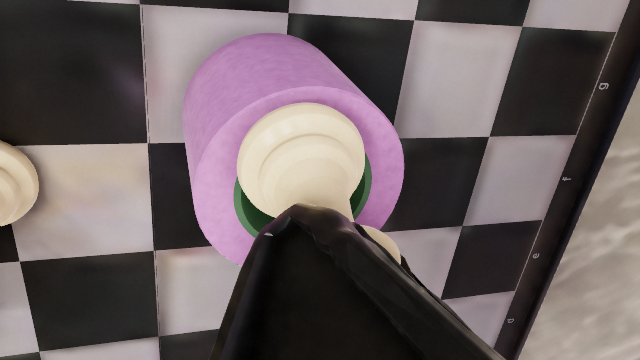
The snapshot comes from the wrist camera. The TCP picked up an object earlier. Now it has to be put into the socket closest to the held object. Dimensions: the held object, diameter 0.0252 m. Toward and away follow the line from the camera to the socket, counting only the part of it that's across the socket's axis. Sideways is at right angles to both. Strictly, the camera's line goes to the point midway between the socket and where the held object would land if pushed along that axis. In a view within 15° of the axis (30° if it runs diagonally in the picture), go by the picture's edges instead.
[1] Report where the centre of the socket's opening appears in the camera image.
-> [305, 191]
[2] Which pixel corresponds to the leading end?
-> [299, 158]
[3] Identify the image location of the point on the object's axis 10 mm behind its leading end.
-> [310, 186]
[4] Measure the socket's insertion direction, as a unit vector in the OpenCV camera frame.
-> [-0.28, -0.49, 0.82]
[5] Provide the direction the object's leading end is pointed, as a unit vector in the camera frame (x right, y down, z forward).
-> [-0.23, -0.55, 0.80]
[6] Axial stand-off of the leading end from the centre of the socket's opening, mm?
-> 1.7 mm
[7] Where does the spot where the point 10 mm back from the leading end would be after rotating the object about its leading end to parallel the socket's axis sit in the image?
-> [313, 183]
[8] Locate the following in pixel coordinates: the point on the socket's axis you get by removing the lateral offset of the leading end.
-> [307, 195]
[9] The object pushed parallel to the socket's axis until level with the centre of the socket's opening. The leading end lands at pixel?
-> [297, 154]
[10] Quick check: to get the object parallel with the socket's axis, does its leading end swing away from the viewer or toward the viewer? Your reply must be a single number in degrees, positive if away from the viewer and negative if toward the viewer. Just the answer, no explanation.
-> 2
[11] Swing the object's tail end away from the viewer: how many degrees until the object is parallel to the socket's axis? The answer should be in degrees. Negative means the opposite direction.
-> -2
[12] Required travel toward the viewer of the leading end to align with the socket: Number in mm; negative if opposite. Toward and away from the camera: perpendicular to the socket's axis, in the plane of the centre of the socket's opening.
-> -8.9
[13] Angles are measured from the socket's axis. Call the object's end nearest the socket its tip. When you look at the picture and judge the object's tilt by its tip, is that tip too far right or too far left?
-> The tip is too far right.
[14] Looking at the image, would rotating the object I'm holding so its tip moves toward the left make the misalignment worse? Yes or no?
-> No
